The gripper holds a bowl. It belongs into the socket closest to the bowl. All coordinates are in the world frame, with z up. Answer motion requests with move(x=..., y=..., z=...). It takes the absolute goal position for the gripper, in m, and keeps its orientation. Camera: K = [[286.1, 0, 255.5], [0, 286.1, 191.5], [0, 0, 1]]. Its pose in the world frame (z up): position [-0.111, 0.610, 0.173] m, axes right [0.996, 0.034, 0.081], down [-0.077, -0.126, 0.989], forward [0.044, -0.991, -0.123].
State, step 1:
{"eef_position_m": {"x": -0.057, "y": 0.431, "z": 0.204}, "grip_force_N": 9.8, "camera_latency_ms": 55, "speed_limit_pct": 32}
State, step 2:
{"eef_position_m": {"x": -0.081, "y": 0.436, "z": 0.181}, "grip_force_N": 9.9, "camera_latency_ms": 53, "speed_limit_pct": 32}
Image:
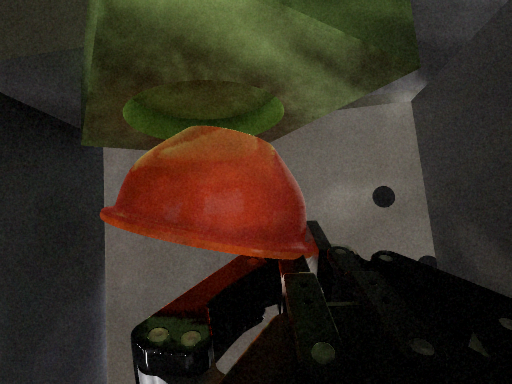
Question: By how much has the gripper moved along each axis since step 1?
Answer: {"x": -0.024, "y": 0.005, "z": -0.023}

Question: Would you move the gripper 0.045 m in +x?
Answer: move(x=-0.036, y=0.436, z=0.181)

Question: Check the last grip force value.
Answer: 9.9 N
